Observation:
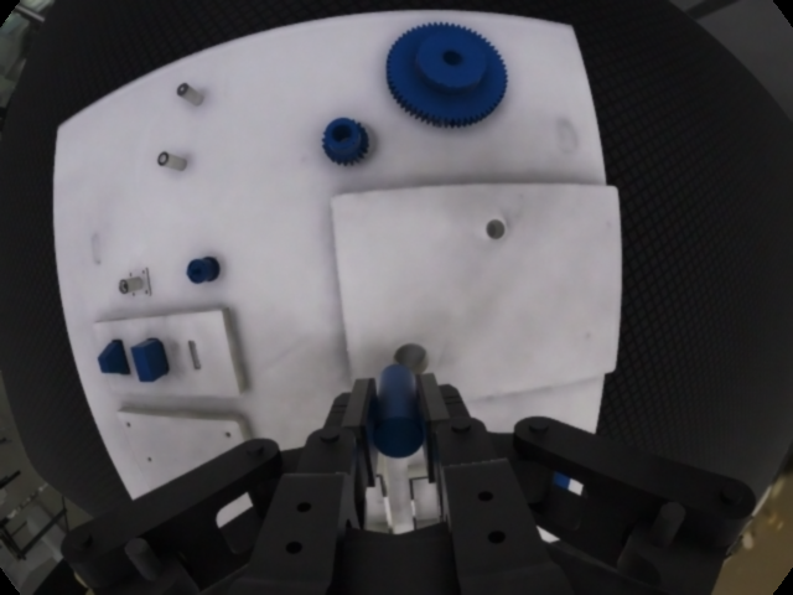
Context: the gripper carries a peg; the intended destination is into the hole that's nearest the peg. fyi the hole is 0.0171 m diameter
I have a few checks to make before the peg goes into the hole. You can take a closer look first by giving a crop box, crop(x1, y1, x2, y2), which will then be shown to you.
crop(310, 300, 490, 480)
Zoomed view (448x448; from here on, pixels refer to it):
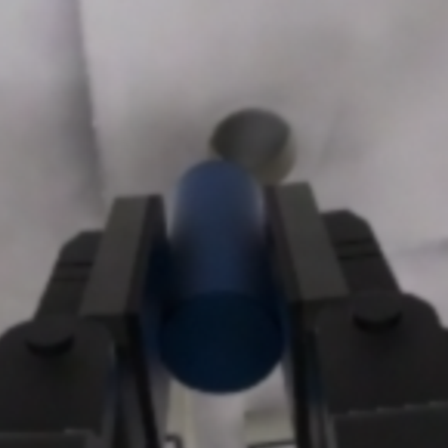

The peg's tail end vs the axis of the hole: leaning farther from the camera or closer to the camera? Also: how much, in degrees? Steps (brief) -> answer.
If it were straight, the peg would be seen about 24° from end-on
It's seen about 22° from end-on
Its tail end leans 24 - 22 = 2° closer to the camera, so its leading end points farther from the camera
Final answer: 2° closer

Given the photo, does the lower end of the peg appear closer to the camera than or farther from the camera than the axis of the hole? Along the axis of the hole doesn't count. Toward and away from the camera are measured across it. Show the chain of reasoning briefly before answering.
Leading end at x=217, y=199, hole at x=252, y=151
Gap along the axis ≈ 14.7 mm
Pushed straight in, it lands at x=215, y=169
Its miss has a component of 13.5 px farther from the camera
Scale that way ≈ 4.77 px/mm
Offset = 13.5 / 4.77 = 2.8 mm
Final answer: Farther

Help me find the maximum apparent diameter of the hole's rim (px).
89

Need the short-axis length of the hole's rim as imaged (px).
82

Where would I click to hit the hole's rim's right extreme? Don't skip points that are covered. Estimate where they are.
x=296, y=146

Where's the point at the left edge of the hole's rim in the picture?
x=208, y=156

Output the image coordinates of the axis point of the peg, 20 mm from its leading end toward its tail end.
x=218, y=247

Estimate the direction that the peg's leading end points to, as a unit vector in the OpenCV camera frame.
[-0.01, -0.14, 0.99]

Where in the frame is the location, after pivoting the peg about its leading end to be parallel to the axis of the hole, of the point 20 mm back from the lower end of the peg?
x=219, y=251
